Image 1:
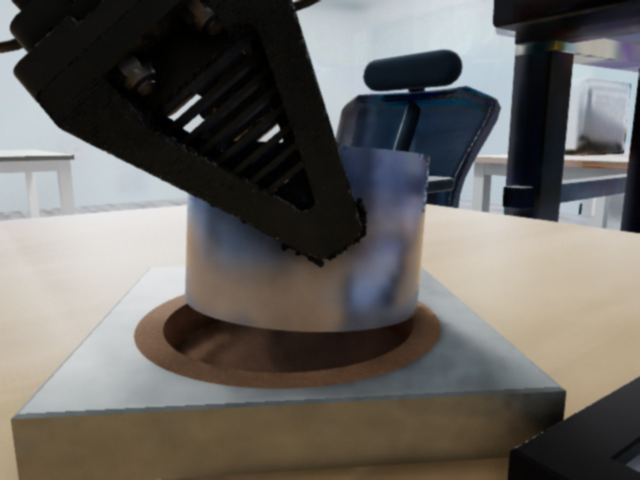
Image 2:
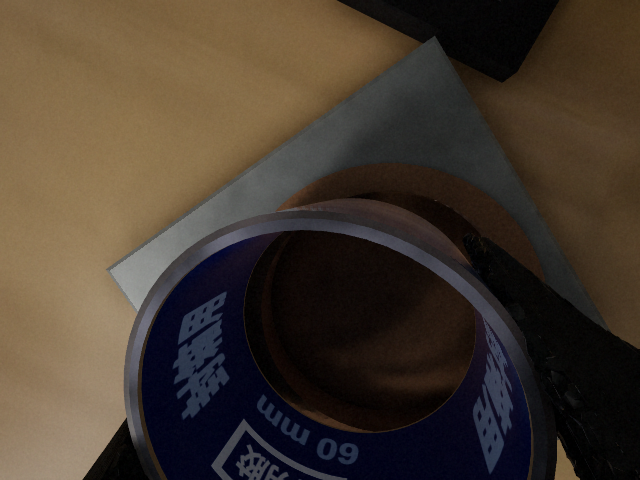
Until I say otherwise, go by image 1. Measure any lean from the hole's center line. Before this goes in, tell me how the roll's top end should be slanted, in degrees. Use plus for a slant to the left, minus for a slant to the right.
+4°
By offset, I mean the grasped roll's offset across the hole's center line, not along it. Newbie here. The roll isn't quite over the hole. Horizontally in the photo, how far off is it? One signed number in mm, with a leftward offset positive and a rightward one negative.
-4 mm
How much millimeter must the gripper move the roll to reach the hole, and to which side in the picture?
4 mm to the left
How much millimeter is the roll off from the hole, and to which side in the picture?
4 mm to the right
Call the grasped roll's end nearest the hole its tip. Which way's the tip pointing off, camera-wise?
Toward the camera.
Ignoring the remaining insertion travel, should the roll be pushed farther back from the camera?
No.
